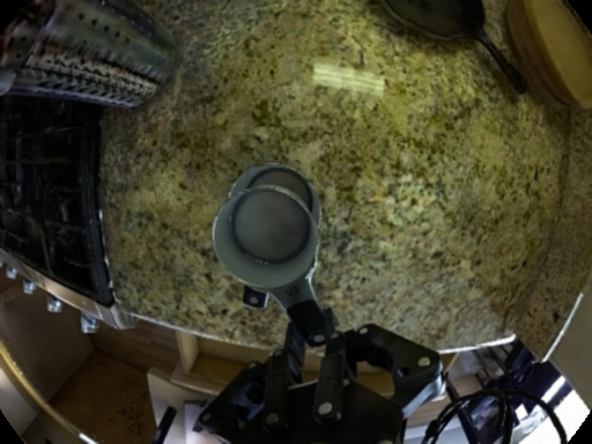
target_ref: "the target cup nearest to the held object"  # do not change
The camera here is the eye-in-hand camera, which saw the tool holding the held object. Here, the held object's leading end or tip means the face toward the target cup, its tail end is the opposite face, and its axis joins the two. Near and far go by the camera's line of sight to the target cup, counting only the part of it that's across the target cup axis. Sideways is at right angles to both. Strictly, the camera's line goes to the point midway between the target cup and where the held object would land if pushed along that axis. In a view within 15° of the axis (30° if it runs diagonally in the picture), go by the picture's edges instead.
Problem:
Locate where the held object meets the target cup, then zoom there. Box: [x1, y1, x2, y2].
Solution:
[180, 100, 350, 270]
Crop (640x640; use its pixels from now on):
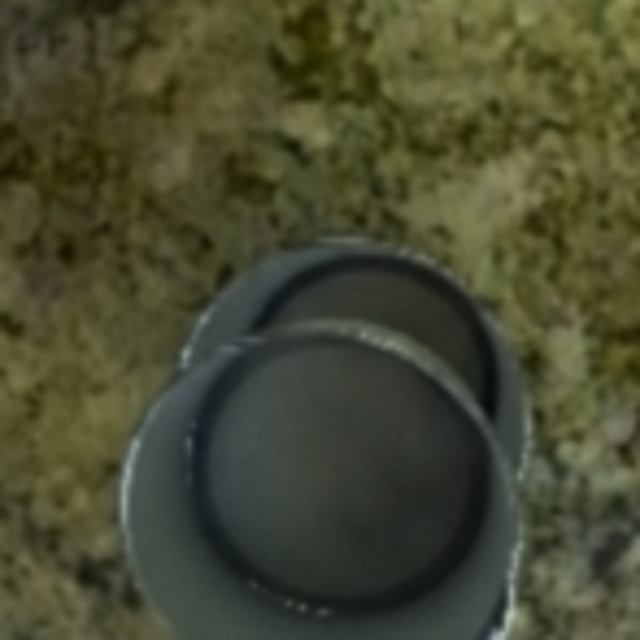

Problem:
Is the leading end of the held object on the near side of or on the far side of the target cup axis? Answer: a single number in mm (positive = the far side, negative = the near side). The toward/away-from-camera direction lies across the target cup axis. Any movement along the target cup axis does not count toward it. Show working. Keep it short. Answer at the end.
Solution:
Leading end at (336, 475), target cup at (346, 421)
Gap along the axis ≈ 26.6 mm
Pushed straight in, it lands at (352, 443)
Its miss has a component of 16.7 px to the far side
Scale that way ≈ 4.03 px/mm
Offset = 16.7 / 4.03 = 4.1 mm
Answer: 4.1

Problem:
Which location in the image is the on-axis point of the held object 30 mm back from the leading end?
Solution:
(315, 523)

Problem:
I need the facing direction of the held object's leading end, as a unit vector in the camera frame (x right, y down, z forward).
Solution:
[0.02, -0.27, 0.96]

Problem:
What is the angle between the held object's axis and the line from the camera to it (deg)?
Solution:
18°
